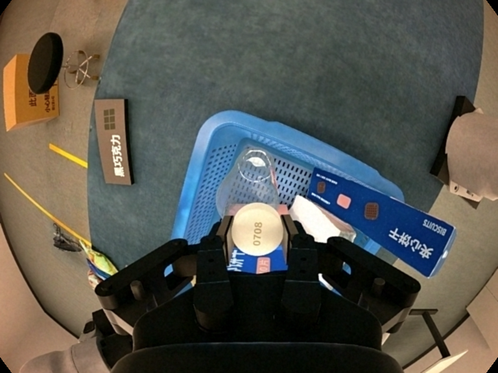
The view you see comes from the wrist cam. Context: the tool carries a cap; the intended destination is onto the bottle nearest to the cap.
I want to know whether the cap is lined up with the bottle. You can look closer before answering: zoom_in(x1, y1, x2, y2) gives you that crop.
zoom_in(220, 150, 340, 270)
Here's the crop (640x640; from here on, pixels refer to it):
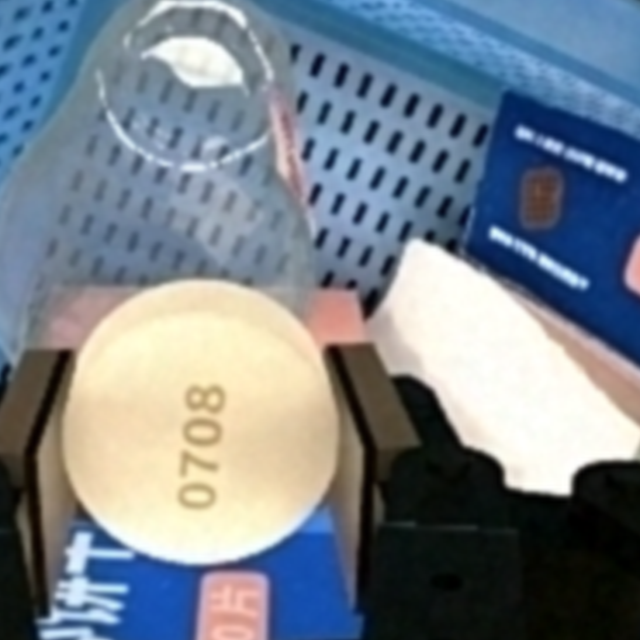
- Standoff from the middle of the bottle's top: 5 mm
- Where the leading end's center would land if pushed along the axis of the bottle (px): [202, 379]
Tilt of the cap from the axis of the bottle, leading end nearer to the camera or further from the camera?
Further
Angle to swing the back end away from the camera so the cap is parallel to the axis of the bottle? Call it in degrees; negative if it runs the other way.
+8
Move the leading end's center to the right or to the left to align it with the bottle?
Left
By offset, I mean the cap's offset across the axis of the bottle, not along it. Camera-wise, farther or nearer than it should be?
Nearer
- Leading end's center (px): [200, 397]
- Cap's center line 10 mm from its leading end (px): [200, 427]
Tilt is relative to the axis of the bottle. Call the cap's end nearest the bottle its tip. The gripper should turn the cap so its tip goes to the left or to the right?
So the tip goes to the right.
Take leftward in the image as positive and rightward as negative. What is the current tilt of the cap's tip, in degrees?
3°
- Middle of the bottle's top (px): [121, 375]
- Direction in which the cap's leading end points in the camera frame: [0.03, -0.23, 0.97]
